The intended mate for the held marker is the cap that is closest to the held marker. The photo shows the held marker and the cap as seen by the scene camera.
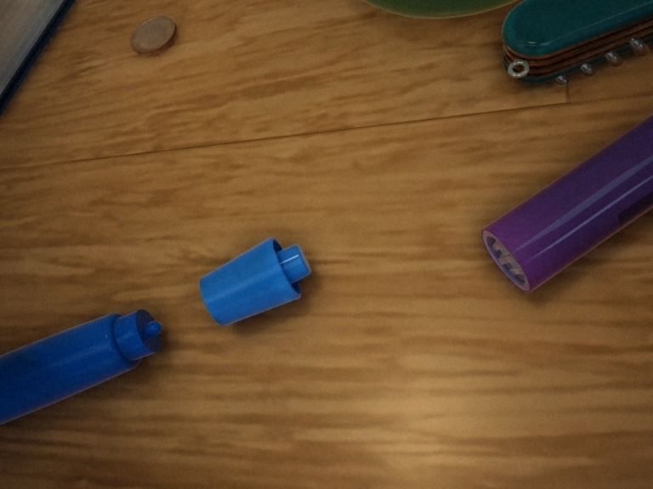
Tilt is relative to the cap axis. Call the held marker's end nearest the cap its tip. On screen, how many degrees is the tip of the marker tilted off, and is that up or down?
3.4°, down

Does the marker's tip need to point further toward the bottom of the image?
No

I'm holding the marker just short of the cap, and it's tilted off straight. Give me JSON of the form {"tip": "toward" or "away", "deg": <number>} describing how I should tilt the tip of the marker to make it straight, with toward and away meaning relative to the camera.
{"tip": "away", "deg": 1.9}

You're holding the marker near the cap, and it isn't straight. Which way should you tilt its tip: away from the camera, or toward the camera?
away

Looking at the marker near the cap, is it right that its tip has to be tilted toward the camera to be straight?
No
